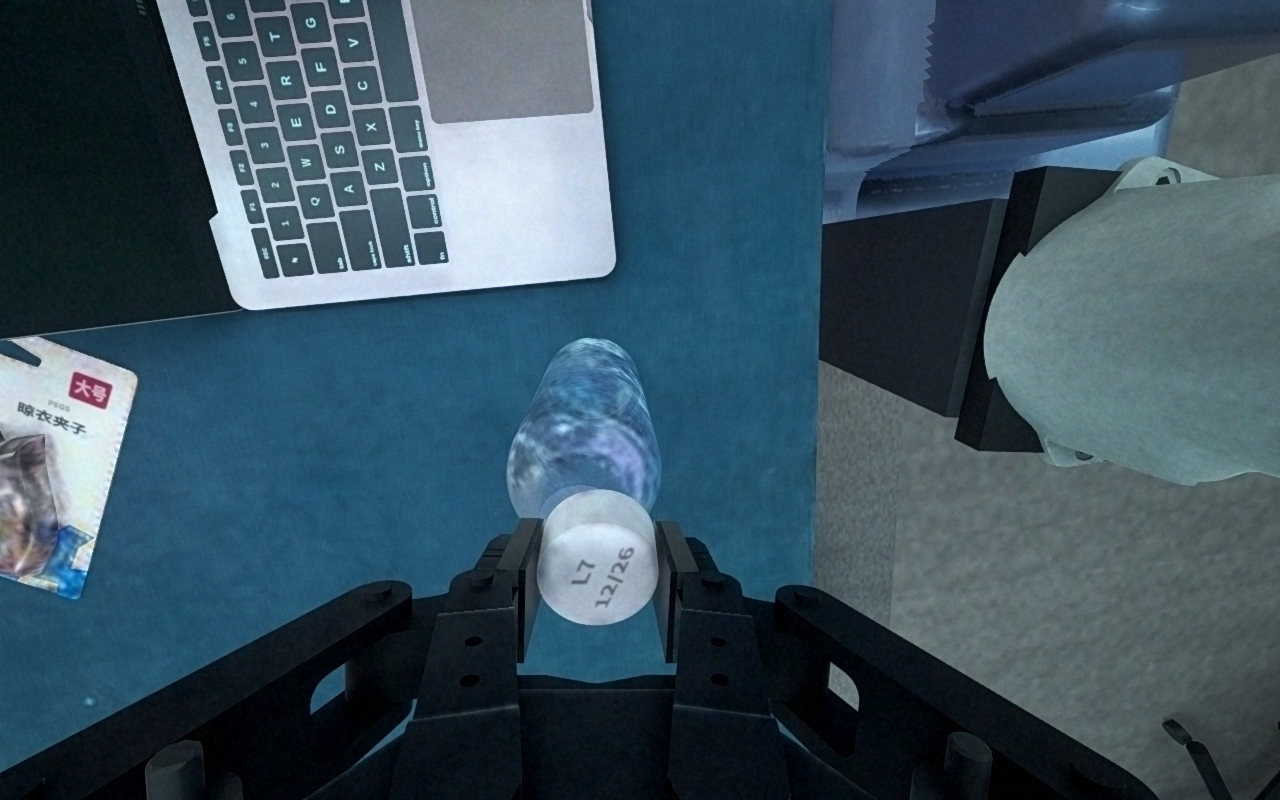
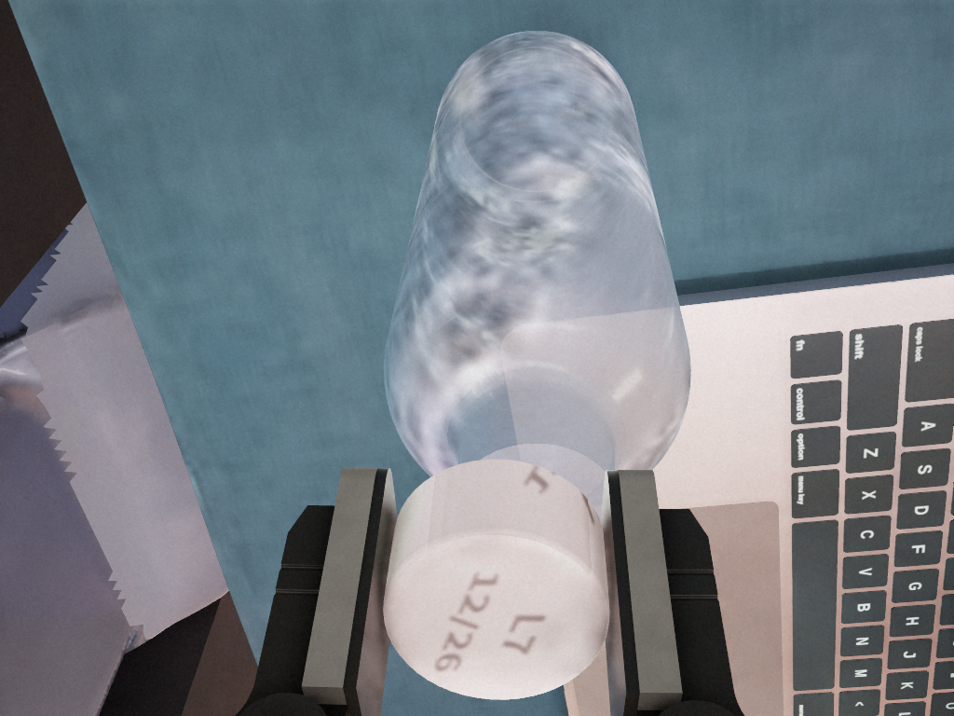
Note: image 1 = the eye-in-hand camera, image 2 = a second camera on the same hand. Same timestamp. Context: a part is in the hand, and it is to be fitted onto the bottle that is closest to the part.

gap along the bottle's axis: 8.1 mm
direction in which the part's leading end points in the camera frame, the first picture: [-0.07, -0.33, 0.94]
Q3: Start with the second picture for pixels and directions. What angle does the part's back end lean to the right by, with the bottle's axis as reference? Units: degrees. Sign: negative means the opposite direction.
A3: 0
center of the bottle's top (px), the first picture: (580, 524)
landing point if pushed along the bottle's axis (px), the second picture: (500, 508)
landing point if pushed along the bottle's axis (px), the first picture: (599, 524)
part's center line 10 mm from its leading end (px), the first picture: (598, 559)
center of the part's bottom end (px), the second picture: (498, 543)
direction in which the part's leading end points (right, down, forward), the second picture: [0.05, -0.50, 0.86]
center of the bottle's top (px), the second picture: (536, 507)
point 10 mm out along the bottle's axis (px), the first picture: (579, 542)
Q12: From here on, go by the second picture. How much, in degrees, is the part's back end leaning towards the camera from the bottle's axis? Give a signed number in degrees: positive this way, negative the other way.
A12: 4
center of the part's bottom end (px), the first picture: (599, 538)
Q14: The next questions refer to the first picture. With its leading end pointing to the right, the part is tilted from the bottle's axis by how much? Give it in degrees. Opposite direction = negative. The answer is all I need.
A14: 0
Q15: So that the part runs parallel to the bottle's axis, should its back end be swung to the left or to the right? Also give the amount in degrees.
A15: 0°
